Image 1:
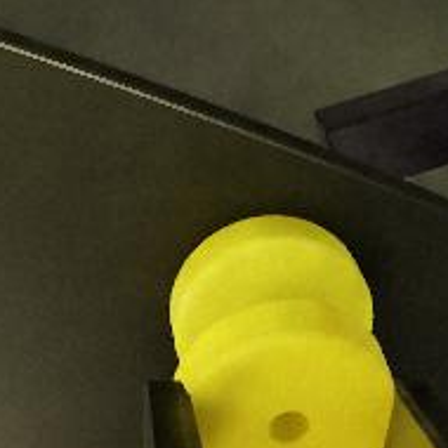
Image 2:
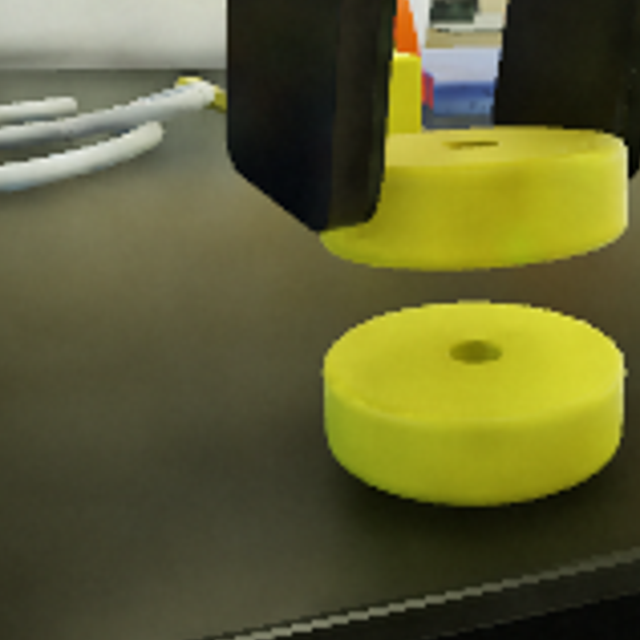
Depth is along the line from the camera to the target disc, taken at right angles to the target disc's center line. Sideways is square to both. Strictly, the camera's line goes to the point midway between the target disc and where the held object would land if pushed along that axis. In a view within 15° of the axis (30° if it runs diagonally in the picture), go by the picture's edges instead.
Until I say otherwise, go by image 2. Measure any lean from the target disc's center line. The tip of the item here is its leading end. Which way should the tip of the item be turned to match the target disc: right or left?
Left
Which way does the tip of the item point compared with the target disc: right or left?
Right
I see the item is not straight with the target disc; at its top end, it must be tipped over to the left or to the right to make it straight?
It must be tipped to the right.
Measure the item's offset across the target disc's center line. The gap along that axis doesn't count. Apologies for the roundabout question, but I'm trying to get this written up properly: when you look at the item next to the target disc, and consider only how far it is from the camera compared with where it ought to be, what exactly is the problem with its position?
It's too far from the camera
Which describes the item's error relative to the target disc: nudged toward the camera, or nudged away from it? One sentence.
It's nudged away from the camera.
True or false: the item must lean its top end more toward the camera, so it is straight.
True
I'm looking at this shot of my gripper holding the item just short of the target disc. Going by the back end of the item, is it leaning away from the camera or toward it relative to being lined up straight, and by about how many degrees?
Away from the camera, 4°
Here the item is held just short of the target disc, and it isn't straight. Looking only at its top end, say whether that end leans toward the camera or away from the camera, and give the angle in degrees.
Away from the camera, 4°
